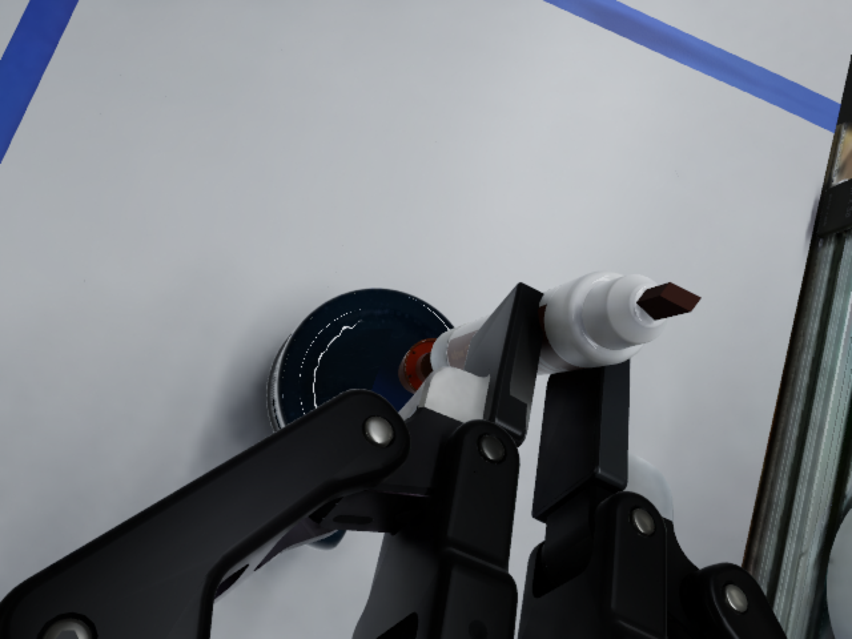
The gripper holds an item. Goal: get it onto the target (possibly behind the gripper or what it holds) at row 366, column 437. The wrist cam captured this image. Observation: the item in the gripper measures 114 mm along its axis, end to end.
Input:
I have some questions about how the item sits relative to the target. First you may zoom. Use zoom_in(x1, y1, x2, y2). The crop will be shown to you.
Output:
zoom_in(390, 290, 530, 430)
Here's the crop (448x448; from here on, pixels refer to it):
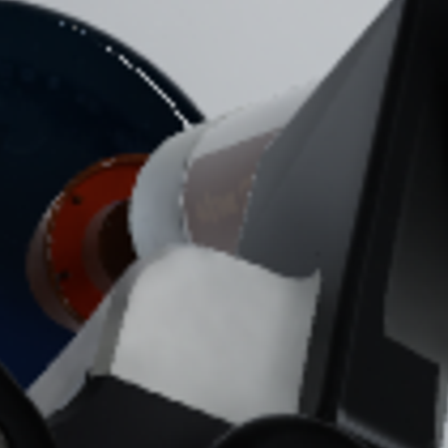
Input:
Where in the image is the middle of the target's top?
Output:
(150, 244)
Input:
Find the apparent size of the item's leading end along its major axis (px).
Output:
191
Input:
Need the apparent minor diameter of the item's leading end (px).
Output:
180
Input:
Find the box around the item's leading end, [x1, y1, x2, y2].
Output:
[128, 124, 310, 314]
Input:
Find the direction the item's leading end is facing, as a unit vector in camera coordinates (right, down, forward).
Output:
[-0.26, 0.13, 0.96]
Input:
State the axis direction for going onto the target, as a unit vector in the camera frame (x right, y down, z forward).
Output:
[-0.20, 0.14, 0.97]
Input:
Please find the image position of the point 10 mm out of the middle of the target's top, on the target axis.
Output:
(174, 235)
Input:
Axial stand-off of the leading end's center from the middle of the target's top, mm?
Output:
Can't tell exactly when looking along the axis: roughly 5 to 29 mm. A look from the side would help.
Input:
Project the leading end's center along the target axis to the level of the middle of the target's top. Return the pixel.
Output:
(194, 228)
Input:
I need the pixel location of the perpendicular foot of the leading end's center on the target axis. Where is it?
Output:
(175, 235)
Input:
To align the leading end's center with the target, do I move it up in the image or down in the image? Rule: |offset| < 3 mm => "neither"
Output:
neither
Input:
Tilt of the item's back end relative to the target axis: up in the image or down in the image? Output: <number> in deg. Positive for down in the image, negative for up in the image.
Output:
0.3
